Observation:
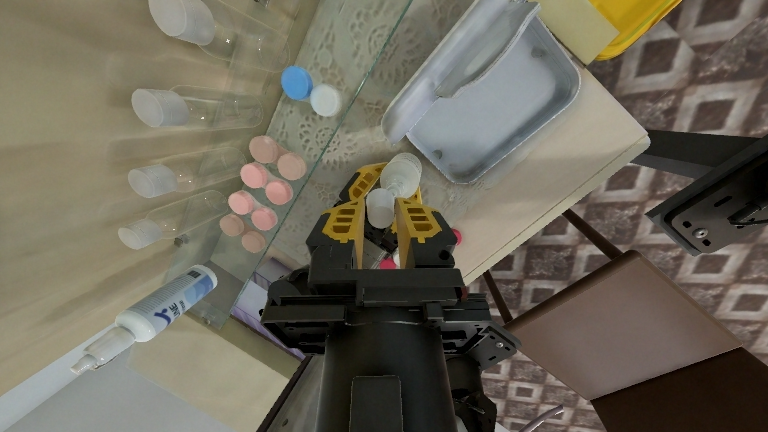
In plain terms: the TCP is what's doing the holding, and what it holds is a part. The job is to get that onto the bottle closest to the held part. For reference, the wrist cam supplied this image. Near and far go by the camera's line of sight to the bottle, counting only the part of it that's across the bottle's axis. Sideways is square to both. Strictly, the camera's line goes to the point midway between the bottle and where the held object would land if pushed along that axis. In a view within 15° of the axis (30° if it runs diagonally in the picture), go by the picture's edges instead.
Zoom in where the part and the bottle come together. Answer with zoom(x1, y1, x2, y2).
zoom(330, 150, 430, 250)
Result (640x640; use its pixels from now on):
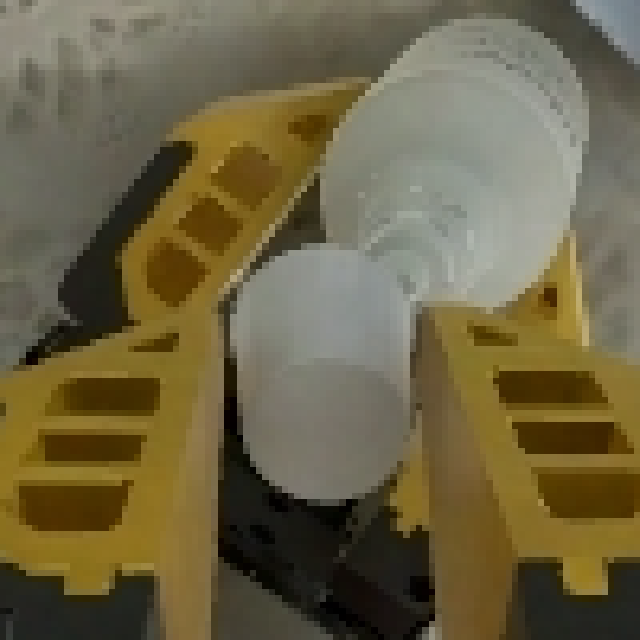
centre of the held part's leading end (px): (322, 328)
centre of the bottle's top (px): (396, 288)
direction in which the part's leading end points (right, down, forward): [-0.03, -0.48, 0.88]

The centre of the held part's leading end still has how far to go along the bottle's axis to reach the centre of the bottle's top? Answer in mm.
Hard to tell from this far: roughly 0 to 21 mm. A closer look would settle it.
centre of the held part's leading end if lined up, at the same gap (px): (381, 320)
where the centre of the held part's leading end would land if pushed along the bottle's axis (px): (340, 295)

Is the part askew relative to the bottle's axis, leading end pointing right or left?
left

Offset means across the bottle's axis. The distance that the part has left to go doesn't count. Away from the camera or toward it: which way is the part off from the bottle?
away

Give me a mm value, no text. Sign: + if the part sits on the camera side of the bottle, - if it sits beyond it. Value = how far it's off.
-5.1

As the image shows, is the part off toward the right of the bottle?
No
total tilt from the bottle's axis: 13 degrees
